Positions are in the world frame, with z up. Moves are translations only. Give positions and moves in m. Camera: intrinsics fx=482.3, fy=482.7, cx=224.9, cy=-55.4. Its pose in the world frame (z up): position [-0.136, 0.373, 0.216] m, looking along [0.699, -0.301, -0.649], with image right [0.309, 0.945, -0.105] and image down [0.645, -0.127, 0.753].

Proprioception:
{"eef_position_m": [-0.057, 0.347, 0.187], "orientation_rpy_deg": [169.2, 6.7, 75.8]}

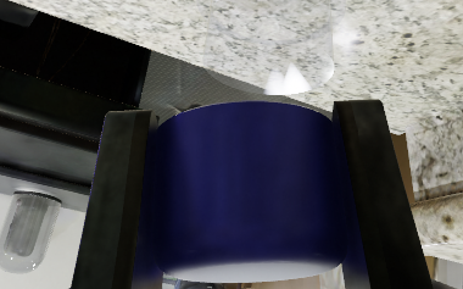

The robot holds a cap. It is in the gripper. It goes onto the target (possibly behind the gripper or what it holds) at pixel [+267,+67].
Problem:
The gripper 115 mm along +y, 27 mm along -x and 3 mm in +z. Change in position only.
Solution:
[-0.027, 0.115, 0.003]

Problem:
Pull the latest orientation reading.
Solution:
[169.2, 6.7, 75.8]

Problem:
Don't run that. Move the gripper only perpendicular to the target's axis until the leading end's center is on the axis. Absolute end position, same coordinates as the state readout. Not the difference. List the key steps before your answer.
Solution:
Now at [-0.057, 0.347, 0.187]
Move by [0.002, 0.003, 0.000]
x: -0.057 + 0.002 = -0.055
y: 0.347 + 0.003 = 0.350
z: 0.187 + 0.000 = 0.187
=> [-0.055, 0.350, 0.187]
